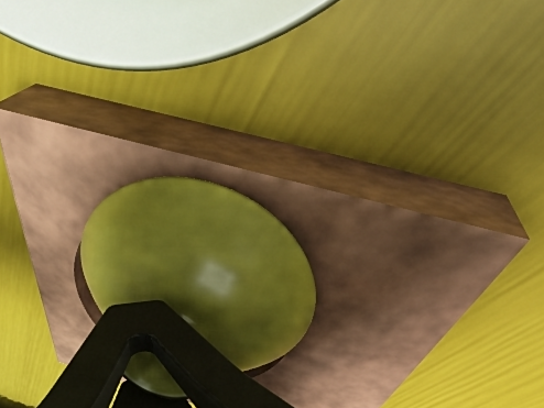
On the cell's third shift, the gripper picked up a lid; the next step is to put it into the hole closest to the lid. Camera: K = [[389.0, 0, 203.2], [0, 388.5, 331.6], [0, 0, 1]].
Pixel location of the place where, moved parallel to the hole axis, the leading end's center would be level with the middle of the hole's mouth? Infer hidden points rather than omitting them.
(194, 288)
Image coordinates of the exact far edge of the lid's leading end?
(164, 353)
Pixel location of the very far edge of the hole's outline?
(154, 369)
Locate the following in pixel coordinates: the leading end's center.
(193, 290)
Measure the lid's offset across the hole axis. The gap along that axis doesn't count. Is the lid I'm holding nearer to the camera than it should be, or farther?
It's nearer than it should be.
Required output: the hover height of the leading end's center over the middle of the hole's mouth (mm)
1 mm
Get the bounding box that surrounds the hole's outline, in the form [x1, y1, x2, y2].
[74, 204, 297, 383]
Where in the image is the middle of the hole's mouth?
(180, 311)
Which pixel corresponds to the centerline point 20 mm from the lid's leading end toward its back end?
(173, 335)
